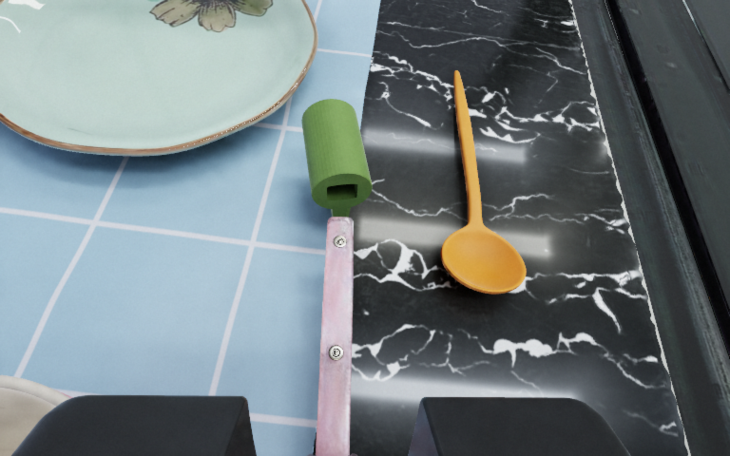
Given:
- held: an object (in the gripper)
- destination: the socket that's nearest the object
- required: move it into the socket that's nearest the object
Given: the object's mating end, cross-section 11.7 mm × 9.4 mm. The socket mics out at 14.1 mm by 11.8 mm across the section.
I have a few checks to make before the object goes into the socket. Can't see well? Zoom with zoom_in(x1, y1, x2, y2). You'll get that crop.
zoom_in(270, 150, 440, 320)
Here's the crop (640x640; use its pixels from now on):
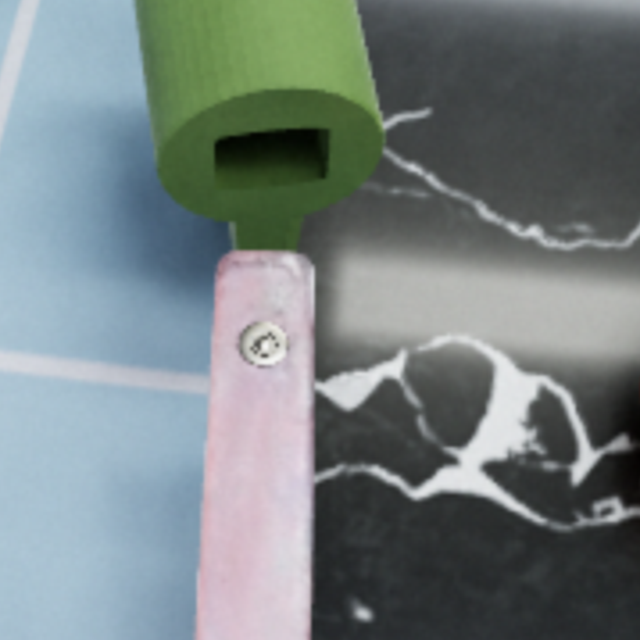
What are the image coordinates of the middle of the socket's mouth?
(272, 159)
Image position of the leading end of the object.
(266, 265)
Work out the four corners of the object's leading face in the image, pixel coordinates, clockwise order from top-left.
(219, 245), (313, 248), (310, 284), (220, 281)
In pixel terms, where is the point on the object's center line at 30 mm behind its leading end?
(258, 509)
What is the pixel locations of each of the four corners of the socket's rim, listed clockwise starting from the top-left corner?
(213, 135), (332, 124), (326, 181), (214, 193)
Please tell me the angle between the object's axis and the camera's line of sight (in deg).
61°
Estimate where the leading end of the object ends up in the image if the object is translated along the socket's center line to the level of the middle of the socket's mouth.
(248, 160)
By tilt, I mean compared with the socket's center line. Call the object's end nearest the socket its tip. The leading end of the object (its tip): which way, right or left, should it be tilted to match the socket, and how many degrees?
Left, 10°
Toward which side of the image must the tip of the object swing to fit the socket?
Left
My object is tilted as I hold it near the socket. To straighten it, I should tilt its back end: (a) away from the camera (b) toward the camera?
b
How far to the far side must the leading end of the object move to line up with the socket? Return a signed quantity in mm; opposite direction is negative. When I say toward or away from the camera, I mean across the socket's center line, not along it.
0.5
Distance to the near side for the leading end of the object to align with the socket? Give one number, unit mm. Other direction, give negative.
-0.5
